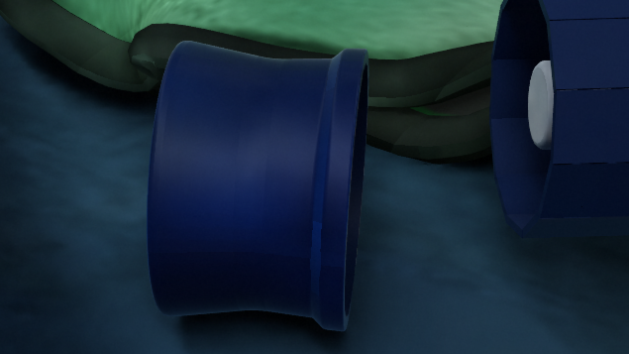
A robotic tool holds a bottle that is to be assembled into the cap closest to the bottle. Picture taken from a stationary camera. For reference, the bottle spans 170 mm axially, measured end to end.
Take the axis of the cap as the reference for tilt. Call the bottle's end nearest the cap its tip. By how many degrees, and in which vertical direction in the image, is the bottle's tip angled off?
5° down
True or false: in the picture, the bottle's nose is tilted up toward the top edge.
False
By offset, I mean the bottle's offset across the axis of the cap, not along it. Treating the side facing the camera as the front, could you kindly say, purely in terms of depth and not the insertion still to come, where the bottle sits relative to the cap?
In front of it
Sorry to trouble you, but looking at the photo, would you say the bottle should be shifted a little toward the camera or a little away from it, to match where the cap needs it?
away
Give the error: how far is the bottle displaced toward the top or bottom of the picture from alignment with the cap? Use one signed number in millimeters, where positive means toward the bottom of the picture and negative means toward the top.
-15.4 mm
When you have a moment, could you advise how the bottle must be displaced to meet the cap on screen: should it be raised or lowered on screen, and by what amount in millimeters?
Lowered, 15.4 mm
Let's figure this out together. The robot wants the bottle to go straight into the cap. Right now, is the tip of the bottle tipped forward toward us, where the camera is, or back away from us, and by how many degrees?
Forward toward us, 10 degrees.
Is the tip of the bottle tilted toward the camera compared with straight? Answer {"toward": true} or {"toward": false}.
{"toward": true}
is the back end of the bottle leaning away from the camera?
yes
